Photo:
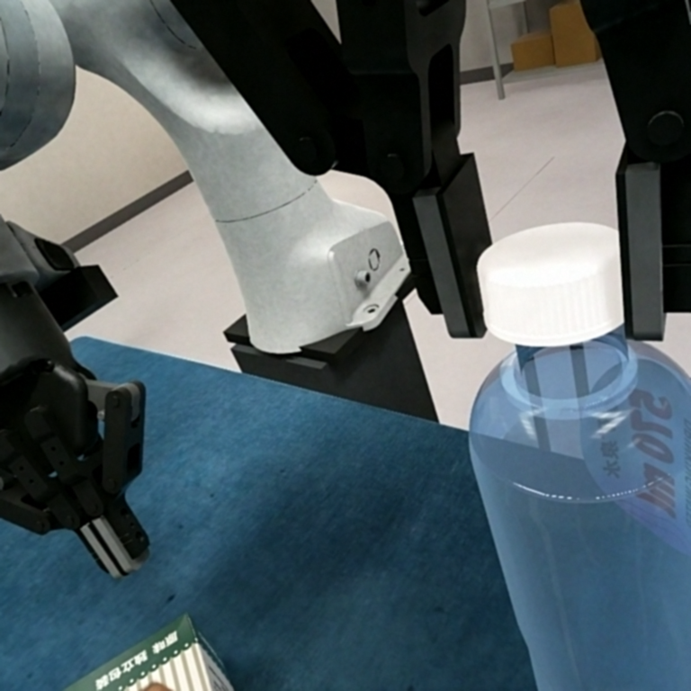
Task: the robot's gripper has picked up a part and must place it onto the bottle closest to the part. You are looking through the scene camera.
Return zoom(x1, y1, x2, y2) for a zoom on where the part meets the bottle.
zoom(401, 190, 691, 480)
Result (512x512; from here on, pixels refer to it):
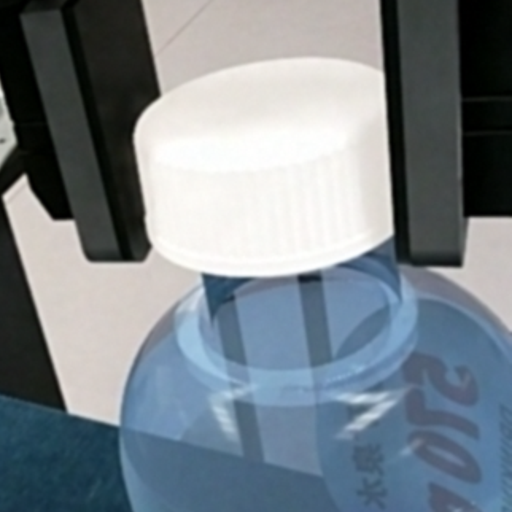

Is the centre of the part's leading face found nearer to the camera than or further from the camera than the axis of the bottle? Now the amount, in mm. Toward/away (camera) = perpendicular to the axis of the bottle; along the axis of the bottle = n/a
Nearer, 2.1 mm

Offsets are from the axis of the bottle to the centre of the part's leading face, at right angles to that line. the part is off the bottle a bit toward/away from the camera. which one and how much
toward, 2.1 mm

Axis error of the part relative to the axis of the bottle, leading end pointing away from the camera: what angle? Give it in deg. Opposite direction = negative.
-5

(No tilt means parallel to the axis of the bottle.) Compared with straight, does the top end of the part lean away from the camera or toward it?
away

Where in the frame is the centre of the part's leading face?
[274, 212]

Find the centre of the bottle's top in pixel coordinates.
[290, 309]

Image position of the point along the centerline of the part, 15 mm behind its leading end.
[260, 103]

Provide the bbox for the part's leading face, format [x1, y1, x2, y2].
[147, 156, 410, 277]

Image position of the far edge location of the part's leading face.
[266, 159]

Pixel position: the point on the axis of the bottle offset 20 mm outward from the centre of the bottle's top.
[271, 186]

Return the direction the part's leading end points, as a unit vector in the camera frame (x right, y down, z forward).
[0.27, 0.85, 0.45]

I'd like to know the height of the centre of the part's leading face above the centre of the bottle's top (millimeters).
17.4 mm

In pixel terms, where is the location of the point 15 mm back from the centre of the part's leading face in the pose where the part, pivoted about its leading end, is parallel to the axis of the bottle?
[258, 108]

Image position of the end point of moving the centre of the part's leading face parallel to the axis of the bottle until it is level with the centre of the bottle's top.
[290, 318]
